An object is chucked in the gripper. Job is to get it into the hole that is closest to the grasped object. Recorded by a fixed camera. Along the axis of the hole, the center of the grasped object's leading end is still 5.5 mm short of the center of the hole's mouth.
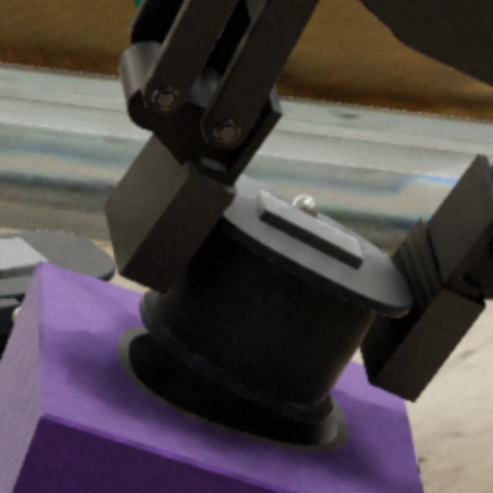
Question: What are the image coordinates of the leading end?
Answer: [233, 360]
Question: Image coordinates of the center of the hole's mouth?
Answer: [232, 388]
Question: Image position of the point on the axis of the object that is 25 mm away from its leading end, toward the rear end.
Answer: [317, 215]
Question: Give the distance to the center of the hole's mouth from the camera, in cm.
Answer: 72.6 cm
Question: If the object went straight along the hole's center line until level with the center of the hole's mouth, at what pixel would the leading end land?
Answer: [220, 394]
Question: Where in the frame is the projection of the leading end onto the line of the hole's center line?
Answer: [245, 355]
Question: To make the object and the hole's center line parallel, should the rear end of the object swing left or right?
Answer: left
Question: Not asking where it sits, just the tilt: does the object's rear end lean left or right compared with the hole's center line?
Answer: right
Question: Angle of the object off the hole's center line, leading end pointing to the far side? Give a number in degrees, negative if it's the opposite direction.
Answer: -4
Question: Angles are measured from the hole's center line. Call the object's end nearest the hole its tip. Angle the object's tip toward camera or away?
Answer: away
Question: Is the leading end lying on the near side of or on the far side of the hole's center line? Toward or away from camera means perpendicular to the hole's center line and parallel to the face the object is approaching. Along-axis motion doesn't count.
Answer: near side
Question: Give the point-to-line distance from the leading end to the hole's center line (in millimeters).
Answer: 5
